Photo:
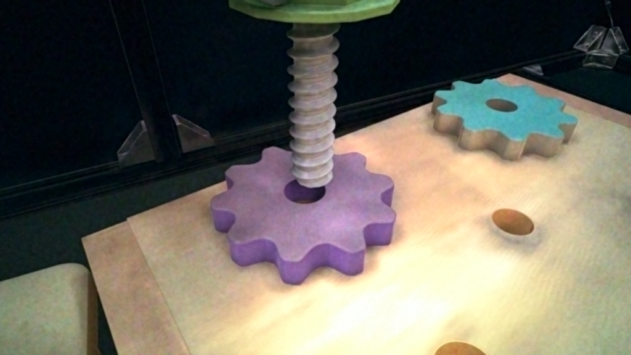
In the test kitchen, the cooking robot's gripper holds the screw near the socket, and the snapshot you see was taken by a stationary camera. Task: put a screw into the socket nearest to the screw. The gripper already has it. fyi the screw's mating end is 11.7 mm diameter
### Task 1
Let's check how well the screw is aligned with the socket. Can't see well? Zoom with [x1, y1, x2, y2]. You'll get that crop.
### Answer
[190, 0, 430, 240]
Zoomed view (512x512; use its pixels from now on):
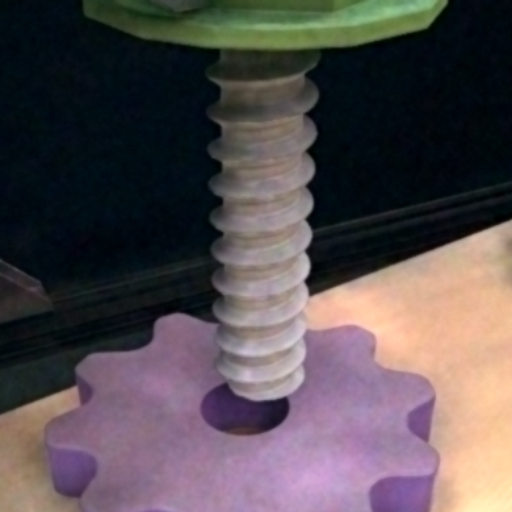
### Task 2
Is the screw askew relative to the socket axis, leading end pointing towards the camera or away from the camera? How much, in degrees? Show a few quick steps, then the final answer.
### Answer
Leading end at (263, 377)
30 mm back along its center line: (265, 154)
If it were straight, that would be at (261, 154)
The difference has a component of 0.0 px away from the camera
At about 3.53 px/mm, that's 0.0 / 3.53 = 0.0 mm
Its tail end leans asin(0.0 / 30) = 0° that way
Final answer: 0 degrees
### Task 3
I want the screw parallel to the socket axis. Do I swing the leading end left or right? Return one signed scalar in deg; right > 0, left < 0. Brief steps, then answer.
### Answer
Leading end at (263, 377)
30 mm back along its center line: (265, 154)
If it were straight, that would be at (261, 154)
The difference has a component of 4.1 px right
At about 9.21 px/mm, that's 4.1 / 9.21 = 0.4 mm
Its tail end leans asin(0.4 / 30) = 1° that way, so its leading end points left
Final answer: +1
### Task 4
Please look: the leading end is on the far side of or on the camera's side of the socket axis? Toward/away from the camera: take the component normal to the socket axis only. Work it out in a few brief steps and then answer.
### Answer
Leading end at (263, 377), socket at (244, 405)
Gap along the axis ≈ 5.8 mm
Pushed straight in, it lands at (263, 411)
Its miss has a component of 6.4 px towards the camera
Scale that way ≈ 4.65 px/mm
Offset = 6.4 / 4.65 = 1.4 mm
Final answer: camera's side
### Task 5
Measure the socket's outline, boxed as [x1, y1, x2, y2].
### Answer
[200, 379, 289, 434]
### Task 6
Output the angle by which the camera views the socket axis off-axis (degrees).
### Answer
52
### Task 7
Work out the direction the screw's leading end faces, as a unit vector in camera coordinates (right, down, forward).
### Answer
[-0.01, 0.80, 0.60]
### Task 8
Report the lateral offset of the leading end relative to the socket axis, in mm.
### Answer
2.8
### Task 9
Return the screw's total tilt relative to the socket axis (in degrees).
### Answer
1
